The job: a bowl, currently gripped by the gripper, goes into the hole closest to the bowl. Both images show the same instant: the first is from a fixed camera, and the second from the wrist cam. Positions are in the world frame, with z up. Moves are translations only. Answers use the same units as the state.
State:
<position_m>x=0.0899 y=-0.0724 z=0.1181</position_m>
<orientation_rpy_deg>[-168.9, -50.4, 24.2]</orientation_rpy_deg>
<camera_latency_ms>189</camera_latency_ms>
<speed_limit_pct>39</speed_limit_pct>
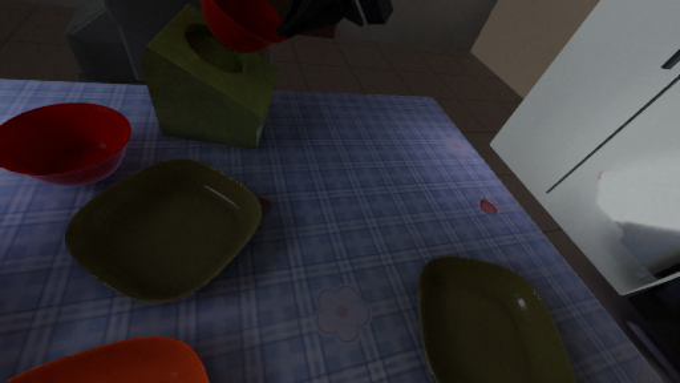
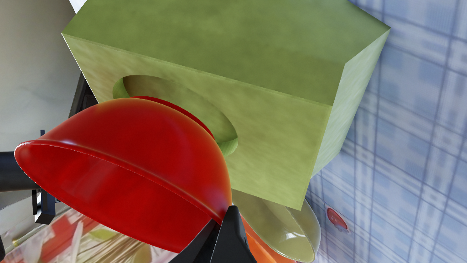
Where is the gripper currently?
x=0.0899 y=-0.0724 z=0.1181
